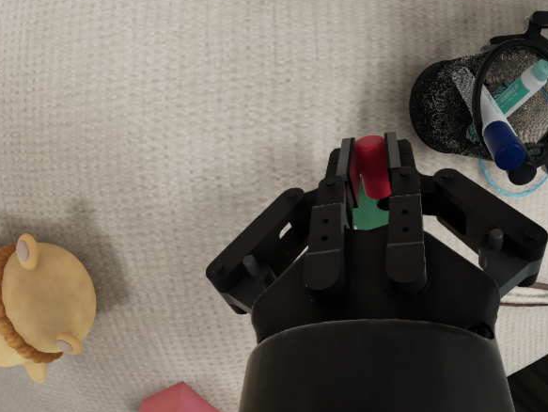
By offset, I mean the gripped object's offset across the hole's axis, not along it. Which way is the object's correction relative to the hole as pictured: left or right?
Right
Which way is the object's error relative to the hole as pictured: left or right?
Left
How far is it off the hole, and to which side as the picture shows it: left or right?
4 mm to the left
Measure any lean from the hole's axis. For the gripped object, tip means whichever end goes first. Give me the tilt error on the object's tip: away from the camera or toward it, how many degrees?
Toward the camera, 35.1°
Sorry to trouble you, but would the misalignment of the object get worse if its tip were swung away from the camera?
No
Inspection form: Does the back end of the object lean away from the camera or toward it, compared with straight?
The back end leans 35.1° away from the camera.
